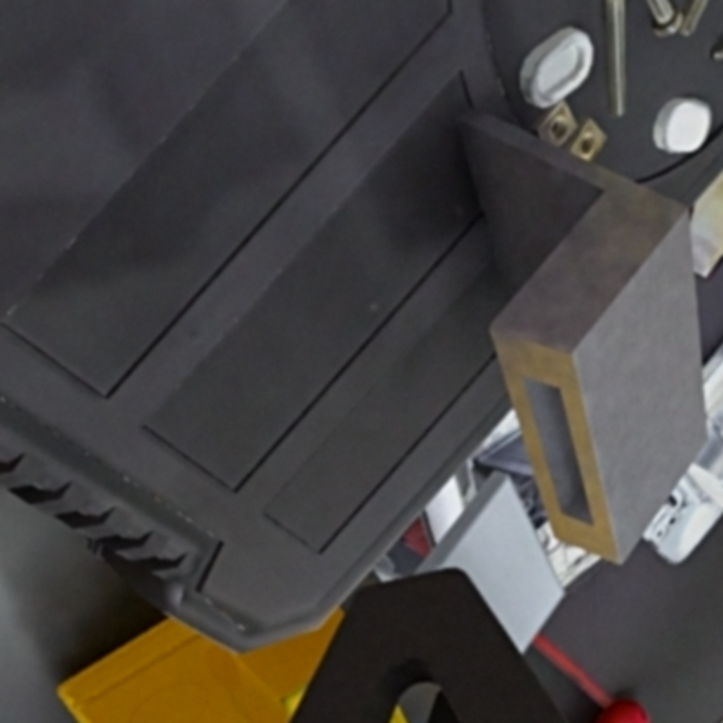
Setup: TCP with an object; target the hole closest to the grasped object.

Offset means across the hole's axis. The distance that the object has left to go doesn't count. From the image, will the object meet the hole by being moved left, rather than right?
Yes
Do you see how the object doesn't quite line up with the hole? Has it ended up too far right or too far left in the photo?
It's ended up too far right.
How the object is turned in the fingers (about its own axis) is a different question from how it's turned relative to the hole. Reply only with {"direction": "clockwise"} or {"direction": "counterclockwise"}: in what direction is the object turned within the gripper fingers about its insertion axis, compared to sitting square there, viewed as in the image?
{"direction": "counterclockwise"}
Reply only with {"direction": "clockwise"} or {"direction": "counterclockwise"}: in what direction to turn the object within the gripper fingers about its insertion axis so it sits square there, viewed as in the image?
{"direction": "clockwise"}
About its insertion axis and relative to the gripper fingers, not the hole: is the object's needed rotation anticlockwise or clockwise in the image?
clockwise
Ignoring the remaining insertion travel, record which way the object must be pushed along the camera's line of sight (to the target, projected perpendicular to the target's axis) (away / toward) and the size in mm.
Away, 2.4 mm
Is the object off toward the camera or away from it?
toward
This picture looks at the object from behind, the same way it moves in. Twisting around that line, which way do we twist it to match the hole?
Clockwise.
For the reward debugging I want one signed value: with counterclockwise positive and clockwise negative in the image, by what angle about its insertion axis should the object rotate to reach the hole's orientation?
-7°
